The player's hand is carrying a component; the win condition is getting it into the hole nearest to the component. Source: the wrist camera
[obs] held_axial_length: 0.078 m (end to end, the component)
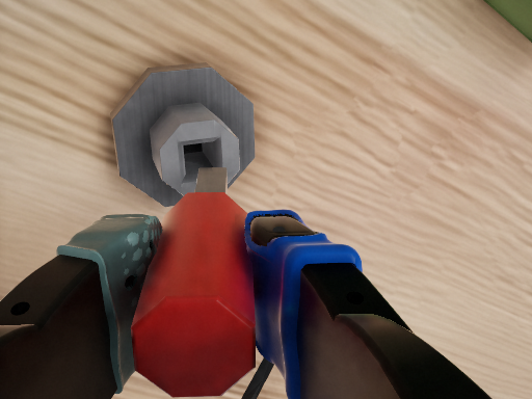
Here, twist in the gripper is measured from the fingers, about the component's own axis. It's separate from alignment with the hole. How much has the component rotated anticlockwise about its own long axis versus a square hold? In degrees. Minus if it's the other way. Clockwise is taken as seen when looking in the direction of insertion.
-1
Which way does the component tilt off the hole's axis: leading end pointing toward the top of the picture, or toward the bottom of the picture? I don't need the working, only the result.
Down
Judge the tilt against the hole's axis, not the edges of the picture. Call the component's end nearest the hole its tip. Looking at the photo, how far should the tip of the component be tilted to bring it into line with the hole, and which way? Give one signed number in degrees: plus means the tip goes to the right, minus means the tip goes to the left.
-16°
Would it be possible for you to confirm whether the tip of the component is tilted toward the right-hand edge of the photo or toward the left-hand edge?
It is tilted toward the right-hand edge.
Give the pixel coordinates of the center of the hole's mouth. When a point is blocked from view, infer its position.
(200, 160)
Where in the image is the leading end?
(213, 178)
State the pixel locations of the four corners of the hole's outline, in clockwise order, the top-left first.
(179, 143), (219, 138), (221, 175), (182, 181)
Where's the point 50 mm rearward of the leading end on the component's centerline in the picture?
(203, 264)
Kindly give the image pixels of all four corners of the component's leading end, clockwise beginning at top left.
(200, 166), (226, 165), (226, 190), (201, 190)
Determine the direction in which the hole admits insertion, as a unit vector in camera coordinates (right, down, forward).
[-0.31, -0.39, 0.87]
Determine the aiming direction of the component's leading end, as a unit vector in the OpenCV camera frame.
[-0.04, -0.38, 0.93]
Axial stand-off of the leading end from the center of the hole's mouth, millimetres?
15 mm
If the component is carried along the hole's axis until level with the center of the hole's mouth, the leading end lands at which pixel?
(201, 160)
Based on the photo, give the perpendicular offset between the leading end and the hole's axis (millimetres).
0 mm
